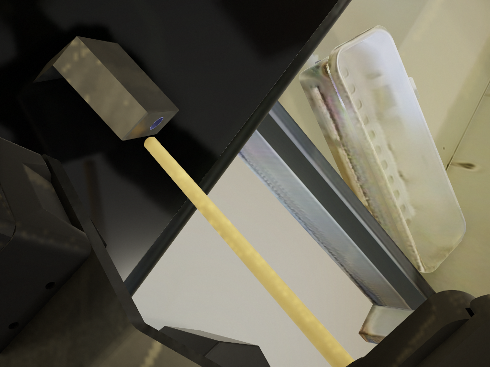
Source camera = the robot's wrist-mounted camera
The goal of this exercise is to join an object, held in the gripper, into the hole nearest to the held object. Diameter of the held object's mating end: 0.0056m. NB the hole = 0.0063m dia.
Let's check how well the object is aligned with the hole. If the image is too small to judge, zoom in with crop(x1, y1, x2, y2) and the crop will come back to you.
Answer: crop(110, 80, 210, 180)
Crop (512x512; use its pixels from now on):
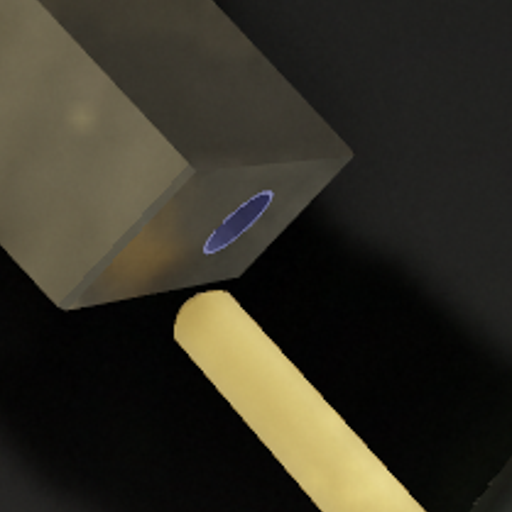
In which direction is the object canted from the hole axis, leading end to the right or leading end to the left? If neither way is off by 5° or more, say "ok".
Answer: ok
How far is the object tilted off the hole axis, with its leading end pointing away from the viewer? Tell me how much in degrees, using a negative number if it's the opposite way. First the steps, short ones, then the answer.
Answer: If it were straight, the object would be seen about 77° from end-on
It's seen about 60° from end-on
Its back end leans 77 - 60 = 17° toward the viewer, so its leading end points away from the viewer
So: 17
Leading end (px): (195, 308)
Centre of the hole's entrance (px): (238, 222)
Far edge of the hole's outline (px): (244, 230)
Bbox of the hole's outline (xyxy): [206, 194, 269, 250]
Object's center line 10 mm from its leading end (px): (272, 397)
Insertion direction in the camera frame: [-0.68, -0.73, 0.04]
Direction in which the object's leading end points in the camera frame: [-0.64, -0.69, 0.34]
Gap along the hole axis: 2.8 mm
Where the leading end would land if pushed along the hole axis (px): (170, 282)
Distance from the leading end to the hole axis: 6.8 mm
